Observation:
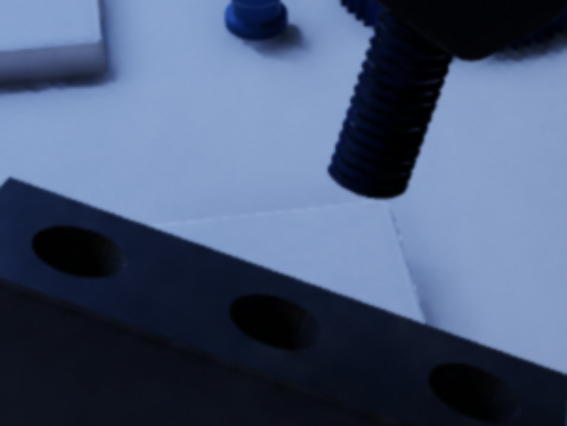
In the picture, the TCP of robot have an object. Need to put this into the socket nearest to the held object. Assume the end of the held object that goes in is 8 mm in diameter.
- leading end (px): [367, 178]
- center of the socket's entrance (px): [276, 321]
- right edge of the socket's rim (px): [322, 337]
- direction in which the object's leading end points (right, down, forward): [-0.28, 0.85, 0.45]
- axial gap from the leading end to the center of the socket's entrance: 19.4 mm

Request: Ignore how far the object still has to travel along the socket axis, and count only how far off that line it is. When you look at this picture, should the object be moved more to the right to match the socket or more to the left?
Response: left

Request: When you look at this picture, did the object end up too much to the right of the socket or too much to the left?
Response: right

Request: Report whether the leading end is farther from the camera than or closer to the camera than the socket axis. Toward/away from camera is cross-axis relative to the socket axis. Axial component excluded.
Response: closer

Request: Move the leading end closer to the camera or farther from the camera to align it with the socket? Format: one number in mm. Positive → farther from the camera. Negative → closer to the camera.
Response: 1.2

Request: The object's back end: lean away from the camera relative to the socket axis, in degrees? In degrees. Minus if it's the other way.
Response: -3

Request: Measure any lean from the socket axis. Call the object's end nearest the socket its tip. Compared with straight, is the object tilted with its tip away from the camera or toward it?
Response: It's tilted with its tip away from the camera.
